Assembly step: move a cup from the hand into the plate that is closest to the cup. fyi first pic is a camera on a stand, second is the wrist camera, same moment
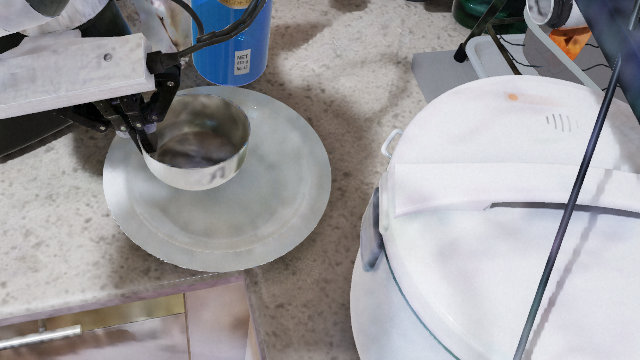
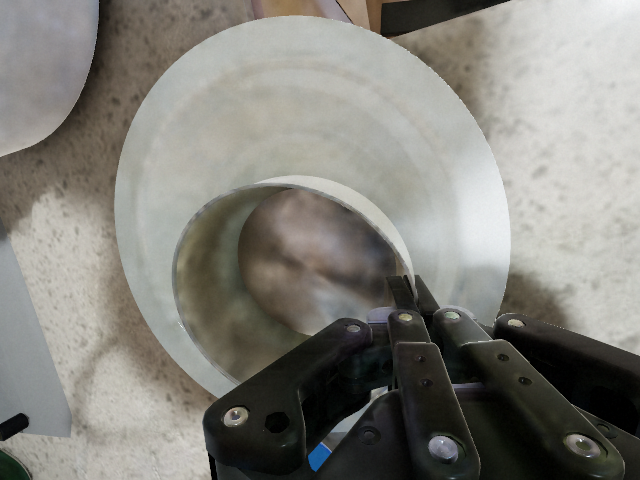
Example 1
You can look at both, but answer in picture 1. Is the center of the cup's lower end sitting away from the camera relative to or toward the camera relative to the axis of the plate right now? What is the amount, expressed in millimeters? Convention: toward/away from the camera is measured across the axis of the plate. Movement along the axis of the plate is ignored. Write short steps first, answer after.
Picture 1: leading end at (197, 159), plate at (220, 169)
Picture 2: leading end at (313, 267), plate at (279, 248)
Let g be the gap along the axis, d the offset away from picture 1's camera, and s the offset to the right in picture 1
s ≈ -23.2 mm
In picture 1 it looks 10.9 mm out along the axis: 0.57 g + 0.82 d + 0.02 s = 10.9
In picture 2 it looks 17.8 mm across the axis (down is positive): 0.88 d - 0.48 s = 17.8
Solving: g = 9.0 mm, d = 7.6 mm
=> away, 7.6 mm
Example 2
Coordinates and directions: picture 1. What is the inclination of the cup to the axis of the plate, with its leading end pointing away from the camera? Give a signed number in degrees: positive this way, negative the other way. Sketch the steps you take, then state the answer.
Leading end at (197, 159)
30 mm back along its center line: (195, 137)
If it were straight, that would be at (196, 141)
The difference has a component of 3.7 px away from the camera
At about 0.8 px/mm, that's 3.7 / 0.8 = 4.6 mm
Its rear end leans asin(4.6 / 30) = 9° that way, so its leading end points toward the camera
=> -9
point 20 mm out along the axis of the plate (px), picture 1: (220, 158)
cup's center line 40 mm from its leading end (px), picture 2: (287, 307)
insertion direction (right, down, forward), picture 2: [0.31, -0.22, 0.92]
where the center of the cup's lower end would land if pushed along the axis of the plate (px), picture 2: (318, 262)
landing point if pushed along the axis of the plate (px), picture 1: (197, 164)
